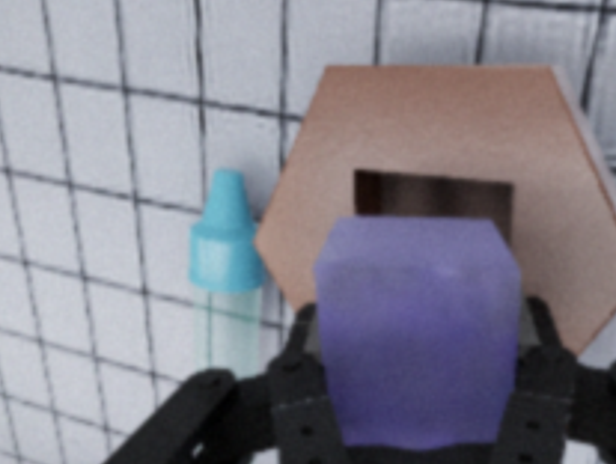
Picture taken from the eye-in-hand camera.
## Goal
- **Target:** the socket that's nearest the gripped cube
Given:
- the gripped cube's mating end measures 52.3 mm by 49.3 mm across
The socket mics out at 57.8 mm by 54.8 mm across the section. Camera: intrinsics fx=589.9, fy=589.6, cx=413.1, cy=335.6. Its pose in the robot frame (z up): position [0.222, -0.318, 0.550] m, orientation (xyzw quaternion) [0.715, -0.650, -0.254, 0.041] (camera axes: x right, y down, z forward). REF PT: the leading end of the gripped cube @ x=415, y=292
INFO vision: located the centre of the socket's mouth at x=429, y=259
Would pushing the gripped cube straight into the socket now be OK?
No. Tilt the gripped cube's tail end 16.9° to the left, pivoting on its leading end. Shift the gripped cube 8 mm toward the top of the picture. Then push it straight in.

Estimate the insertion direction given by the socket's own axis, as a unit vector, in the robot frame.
[0.00, 0.00, -1.00]

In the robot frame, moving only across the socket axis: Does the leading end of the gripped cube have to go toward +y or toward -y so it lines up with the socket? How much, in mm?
1 mm -y

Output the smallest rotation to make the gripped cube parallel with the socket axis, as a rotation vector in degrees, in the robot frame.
[-17, -1, 0]

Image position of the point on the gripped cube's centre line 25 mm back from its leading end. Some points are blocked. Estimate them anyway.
x=414, y=322

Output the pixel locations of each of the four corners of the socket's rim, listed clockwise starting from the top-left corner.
x=351, y=169, x=515, y=177, x=503, y=346, x=358, y=327

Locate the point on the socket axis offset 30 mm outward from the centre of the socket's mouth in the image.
x=400, y=287

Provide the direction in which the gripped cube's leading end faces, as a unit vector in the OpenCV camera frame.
[0.02, -0.41, 0.91]

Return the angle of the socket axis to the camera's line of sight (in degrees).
23.2

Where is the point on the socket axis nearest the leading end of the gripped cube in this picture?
x=418, y=270
